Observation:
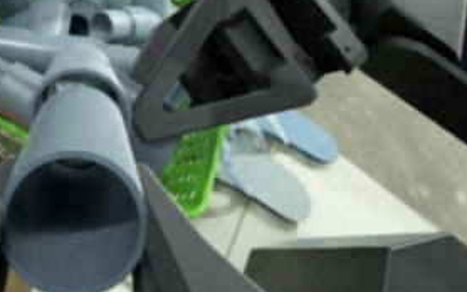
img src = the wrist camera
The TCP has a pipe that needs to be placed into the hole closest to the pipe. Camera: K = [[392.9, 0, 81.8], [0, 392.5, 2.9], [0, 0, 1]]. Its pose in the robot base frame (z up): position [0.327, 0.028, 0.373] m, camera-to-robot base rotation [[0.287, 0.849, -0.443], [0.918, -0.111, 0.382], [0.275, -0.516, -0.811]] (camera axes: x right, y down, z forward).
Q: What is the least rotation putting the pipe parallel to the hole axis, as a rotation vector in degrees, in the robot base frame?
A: [-1, -1, 0]
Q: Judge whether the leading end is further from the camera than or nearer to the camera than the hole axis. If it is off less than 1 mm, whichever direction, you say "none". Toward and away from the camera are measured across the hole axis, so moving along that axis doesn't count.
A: Further
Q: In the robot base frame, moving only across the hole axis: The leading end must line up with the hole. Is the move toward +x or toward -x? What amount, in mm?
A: 1.3 mm -x
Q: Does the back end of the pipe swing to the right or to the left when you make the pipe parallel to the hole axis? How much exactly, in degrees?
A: 1 degree right
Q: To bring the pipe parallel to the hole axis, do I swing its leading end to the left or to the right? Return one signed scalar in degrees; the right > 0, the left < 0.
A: -1
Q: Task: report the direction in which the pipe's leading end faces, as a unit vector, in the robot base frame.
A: [-0.45, 0.40, -0.80]
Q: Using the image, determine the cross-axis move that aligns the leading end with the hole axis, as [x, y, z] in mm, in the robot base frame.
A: [-1.3, 0.1, 0.8]
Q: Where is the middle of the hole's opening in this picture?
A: (79, 119)
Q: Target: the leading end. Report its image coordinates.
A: (79, 130)
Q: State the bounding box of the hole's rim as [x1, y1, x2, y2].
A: [34, 74, 124, 165]
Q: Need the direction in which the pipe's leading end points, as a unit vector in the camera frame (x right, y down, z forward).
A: [0.02, -0.01, 1.00]
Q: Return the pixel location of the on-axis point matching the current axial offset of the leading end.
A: (79, 125)
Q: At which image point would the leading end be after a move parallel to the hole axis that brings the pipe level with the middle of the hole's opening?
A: (79, 124)
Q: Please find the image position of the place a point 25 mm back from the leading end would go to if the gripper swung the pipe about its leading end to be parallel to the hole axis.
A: (78, 158)
